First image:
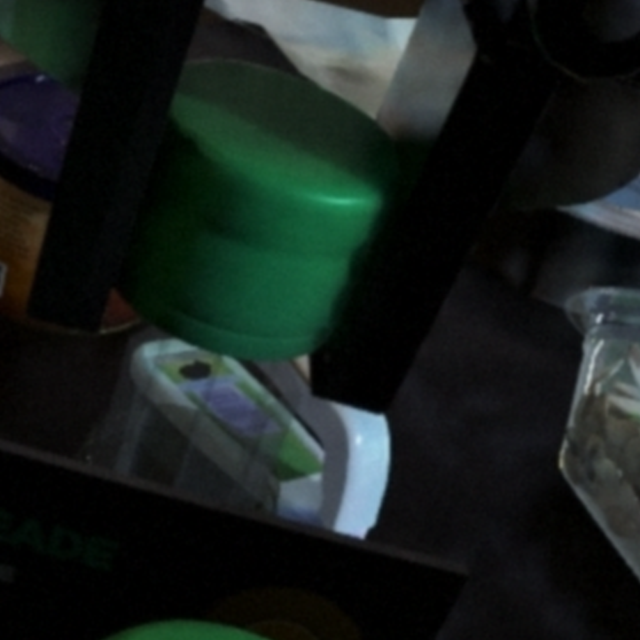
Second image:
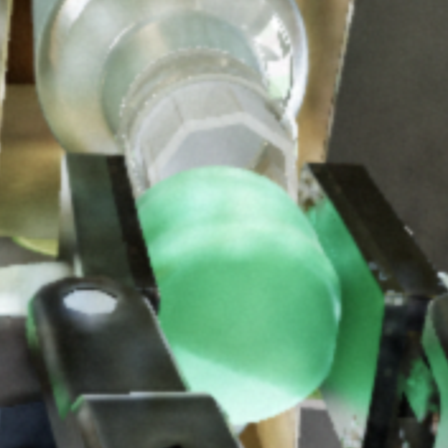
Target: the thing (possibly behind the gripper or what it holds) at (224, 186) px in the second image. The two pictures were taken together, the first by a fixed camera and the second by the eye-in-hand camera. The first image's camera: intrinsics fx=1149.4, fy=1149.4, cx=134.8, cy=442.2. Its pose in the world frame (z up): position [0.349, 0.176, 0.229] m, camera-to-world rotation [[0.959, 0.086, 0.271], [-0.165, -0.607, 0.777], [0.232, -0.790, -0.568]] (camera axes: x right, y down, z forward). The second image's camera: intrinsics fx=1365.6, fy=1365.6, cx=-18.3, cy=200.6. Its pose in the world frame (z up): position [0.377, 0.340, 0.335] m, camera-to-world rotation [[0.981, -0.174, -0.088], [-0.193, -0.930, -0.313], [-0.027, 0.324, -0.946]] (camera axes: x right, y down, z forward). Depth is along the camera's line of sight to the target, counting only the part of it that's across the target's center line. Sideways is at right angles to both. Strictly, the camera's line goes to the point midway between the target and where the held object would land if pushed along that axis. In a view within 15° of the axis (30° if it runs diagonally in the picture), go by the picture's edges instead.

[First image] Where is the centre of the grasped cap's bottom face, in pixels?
(219, 283)
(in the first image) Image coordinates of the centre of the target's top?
(215, 366)
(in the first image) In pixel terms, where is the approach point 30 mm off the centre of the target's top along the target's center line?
(298, 112)
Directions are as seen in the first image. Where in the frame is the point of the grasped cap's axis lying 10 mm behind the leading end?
(252, 200)
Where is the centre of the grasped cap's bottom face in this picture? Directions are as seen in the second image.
(208, 258)
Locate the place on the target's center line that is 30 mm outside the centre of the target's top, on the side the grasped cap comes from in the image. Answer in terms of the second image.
(262, 271)
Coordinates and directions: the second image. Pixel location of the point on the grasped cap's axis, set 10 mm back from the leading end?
(223, 297)
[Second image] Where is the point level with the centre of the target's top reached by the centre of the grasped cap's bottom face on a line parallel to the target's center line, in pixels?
(196, 223)
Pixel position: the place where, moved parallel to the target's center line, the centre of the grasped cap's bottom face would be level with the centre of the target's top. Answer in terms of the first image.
(187, 385)
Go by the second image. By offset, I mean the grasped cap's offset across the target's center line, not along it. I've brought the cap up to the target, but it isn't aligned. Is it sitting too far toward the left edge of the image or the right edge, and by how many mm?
The left edge, 5.2 mm
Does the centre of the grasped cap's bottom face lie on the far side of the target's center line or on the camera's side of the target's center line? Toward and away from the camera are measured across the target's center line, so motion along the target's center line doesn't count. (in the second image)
far side
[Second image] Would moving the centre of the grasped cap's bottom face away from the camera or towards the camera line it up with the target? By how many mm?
3.5 mm towards
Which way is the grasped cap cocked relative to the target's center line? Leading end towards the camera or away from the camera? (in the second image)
towards
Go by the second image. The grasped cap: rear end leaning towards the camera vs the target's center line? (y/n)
no
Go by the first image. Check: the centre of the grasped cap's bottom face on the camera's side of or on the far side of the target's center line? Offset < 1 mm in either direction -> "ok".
camera's side
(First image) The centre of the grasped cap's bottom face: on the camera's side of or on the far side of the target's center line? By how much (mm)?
5.8 mm to the camera's side
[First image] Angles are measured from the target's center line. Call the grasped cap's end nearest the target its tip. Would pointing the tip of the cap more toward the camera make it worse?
No
